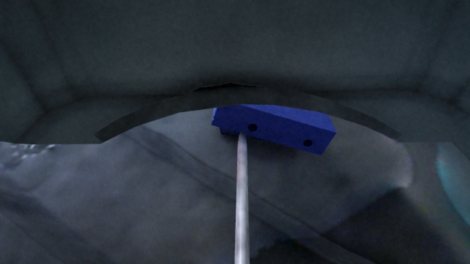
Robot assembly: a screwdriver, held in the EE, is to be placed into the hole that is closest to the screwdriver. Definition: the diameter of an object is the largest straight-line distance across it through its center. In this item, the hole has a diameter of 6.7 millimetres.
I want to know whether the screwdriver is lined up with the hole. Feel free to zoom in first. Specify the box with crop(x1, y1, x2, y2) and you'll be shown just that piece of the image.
crop(190, 90, 290, 190)
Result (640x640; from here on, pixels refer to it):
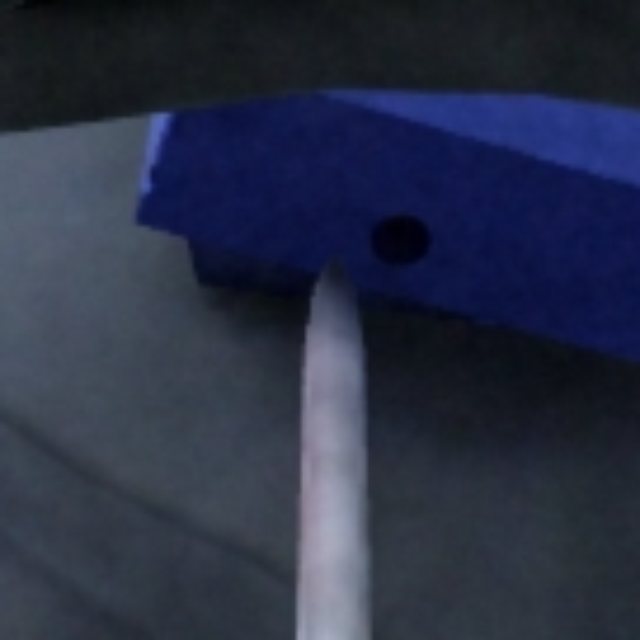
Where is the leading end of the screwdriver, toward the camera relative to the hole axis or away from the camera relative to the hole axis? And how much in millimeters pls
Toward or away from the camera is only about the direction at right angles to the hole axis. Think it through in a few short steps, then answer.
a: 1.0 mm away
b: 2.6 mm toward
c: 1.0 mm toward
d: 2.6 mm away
Leading end at (334, 262), hole at (400, 240)
Gap along the axis ≈ 7.5 mm
Pushed straight in, it lands at (334, 222)
Its miss has a component of 20.0 px toward the camera
Scale that way ≈ 7.56 px/mm
Offset = 20.0 / 7.56 = 2.6 mm
=> b
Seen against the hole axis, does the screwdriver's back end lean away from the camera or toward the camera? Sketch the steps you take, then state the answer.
If it were straight, the screwdriver would be seen about 36° from end-on
It's seen about 32° from end-on
Its back end leans 36 - 32 = 4° toward the camera, so its leading end points away from the camera
=> toward
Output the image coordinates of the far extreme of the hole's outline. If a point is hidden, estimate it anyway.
(400, 265)
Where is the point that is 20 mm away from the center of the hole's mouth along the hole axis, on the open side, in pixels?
(406, 355)
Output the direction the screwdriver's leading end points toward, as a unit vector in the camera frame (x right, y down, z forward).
[0.02, -0.54, 0.84]
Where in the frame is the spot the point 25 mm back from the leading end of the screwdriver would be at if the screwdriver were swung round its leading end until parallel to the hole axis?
(333, 419)
